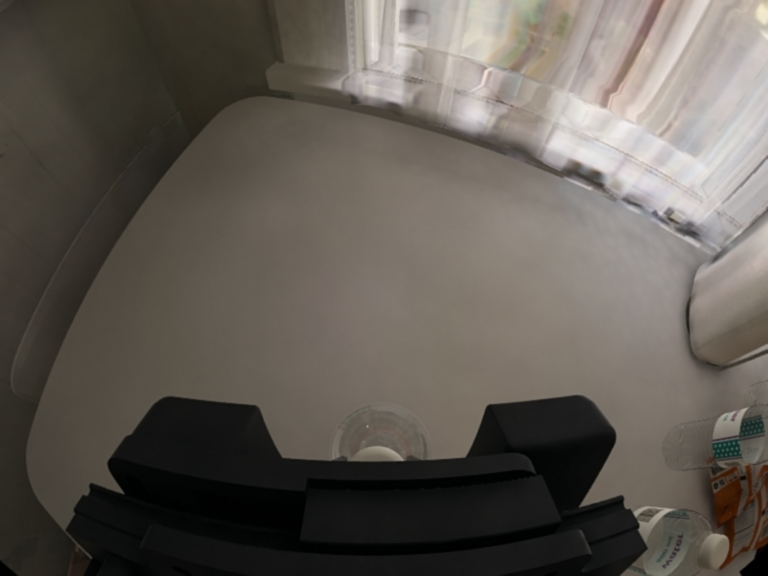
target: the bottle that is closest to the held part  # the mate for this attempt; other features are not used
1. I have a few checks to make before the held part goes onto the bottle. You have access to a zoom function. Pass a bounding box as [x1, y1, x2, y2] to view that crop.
[300, 410, 460, 570]
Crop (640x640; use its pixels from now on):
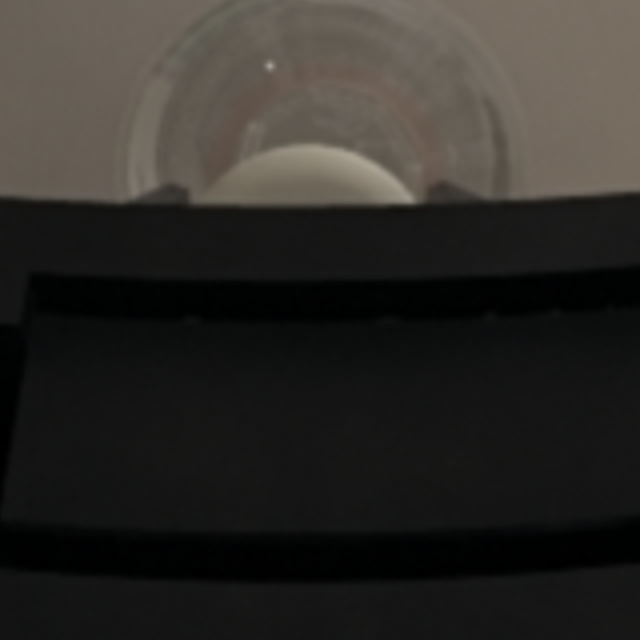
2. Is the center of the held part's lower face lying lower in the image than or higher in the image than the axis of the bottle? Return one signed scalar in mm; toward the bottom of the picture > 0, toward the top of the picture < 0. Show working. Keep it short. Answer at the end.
Leading end at (307, 263), bottle at (326, 180)
Gap along the axis ≈ 8.4 mm
Pushed straight on, it lands at (307, 257)
Its miss has a component of 76.5 px toward the bottom of the picture
Scale that way ≈ 7.9 px/mm
Offset = 76.5 / 7.9 = 9.7 mm
=> 9.7
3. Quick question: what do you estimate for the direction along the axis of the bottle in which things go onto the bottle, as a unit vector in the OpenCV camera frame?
[-0.02, 0.42, 0.91]
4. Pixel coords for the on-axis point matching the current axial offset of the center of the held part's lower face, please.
(327, 183)
